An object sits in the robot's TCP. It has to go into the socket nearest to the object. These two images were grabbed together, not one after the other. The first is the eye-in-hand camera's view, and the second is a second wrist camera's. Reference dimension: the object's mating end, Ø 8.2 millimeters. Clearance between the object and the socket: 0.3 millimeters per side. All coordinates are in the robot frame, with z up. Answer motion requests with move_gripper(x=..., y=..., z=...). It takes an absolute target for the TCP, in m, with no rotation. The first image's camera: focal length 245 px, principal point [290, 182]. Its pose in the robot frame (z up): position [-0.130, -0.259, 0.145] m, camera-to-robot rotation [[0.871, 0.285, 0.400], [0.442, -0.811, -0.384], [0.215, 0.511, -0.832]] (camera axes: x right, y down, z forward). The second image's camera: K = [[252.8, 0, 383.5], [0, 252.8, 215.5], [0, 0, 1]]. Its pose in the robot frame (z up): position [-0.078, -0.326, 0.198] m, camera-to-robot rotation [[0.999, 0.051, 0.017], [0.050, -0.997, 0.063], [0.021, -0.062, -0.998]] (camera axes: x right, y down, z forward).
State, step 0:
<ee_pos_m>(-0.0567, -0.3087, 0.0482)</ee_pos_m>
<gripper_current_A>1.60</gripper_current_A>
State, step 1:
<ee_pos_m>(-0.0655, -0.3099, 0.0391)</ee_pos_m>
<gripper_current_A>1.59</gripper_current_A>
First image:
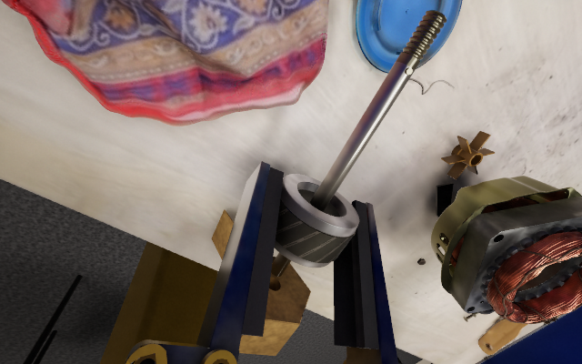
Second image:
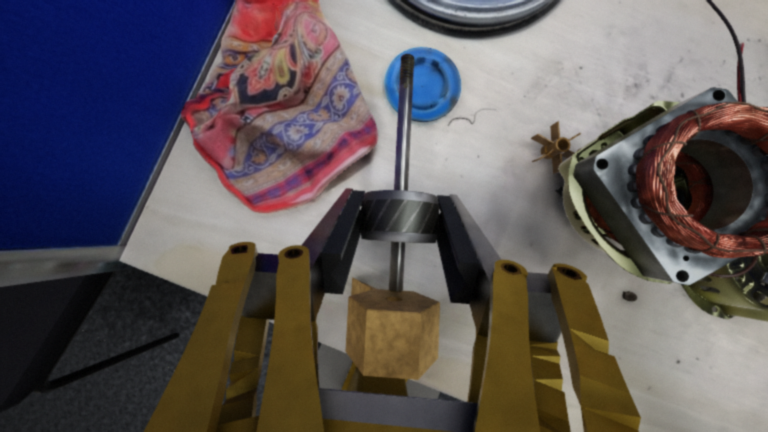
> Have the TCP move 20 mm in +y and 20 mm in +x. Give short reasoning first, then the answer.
Now at (-0.0655, -0.3099, 0.0391)
Move by (0.0200, 0.0200, 0.0000)
x: -0.0655 + 0.0200 = -0.0455
y: -0.3099 + 0.0200 = -0.2899
z: 0.0391 + 0.0000 = 0.0391
=> move_gripper(x=-0.0455, y=-0.2899, z=0.0391)
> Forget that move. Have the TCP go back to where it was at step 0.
move_gripper(x=-0.0567, y=-0.3087, z=0.0482)
